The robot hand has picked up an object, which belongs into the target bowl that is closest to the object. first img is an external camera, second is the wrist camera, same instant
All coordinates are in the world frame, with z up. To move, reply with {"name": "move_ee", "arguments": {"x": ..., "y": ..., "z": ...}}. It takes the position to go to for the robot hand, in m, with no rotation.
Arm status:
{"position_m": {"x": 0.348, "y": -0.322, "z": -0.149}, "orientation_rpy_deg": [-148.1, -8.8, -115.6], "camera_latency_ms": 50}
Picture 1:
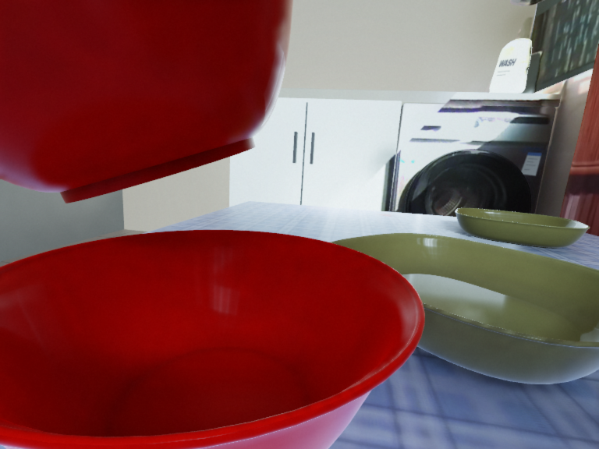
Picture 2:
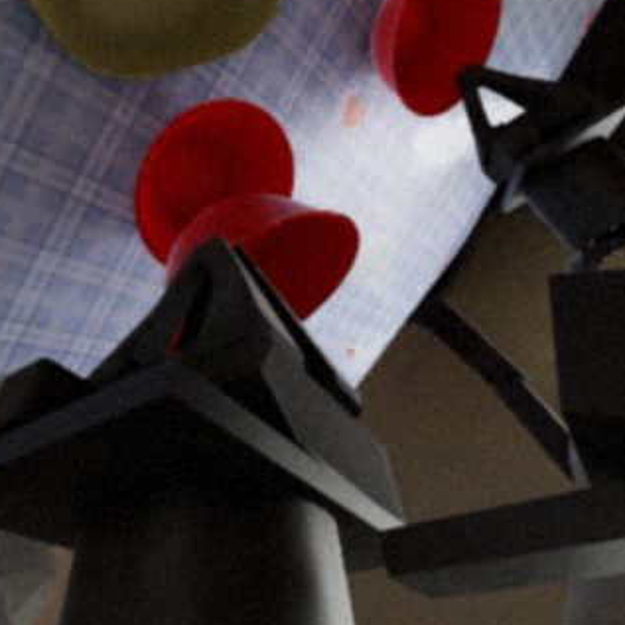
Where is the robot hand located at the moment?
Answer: {"x": 0.348, "y": -0.322, "z": -0.149}
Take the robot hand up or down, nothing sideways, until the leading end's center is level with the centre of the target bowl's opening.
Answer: {"name": "move_ee", "arguments": {"x": 0.348, "y": -0.322, "z": -0.176}}
